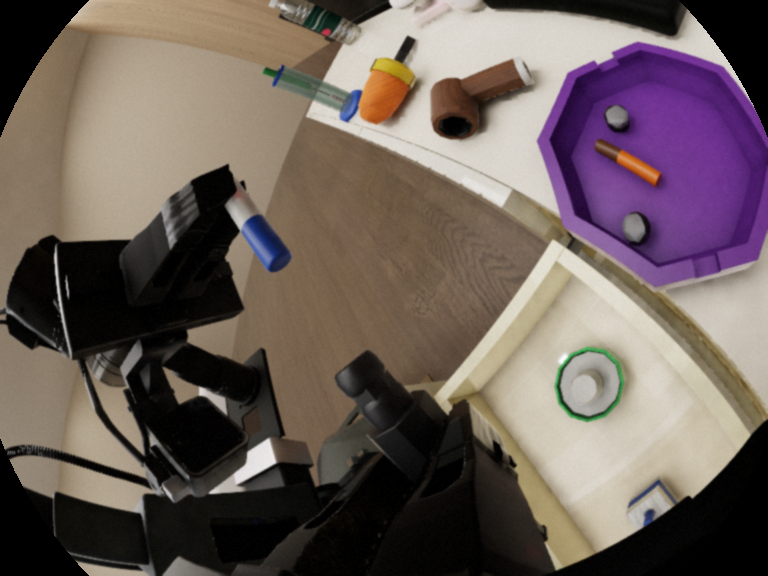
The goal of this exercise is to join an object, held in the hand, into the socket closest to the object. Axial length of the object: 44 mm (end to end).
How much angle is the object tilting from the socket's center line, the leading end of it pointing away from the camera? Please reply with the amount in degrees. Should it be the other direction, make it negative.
-1

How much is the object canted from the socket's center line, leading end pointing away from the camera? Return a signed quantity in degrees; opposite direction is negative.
-1

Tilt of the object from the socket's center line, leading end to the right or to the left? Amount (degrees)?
0 degrees
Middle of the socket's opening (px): [351, 363]
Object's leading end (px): [280, 263]
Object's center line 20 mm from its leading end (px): [249, 218]
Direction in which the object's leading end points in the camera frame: [0.65, 0.75, -0.14]
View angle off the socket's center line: 89 degrees
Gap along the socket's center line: 3.49 cm
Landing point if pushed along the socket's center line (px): [355, 359]
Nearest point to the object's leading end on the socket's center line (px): [278, 269]
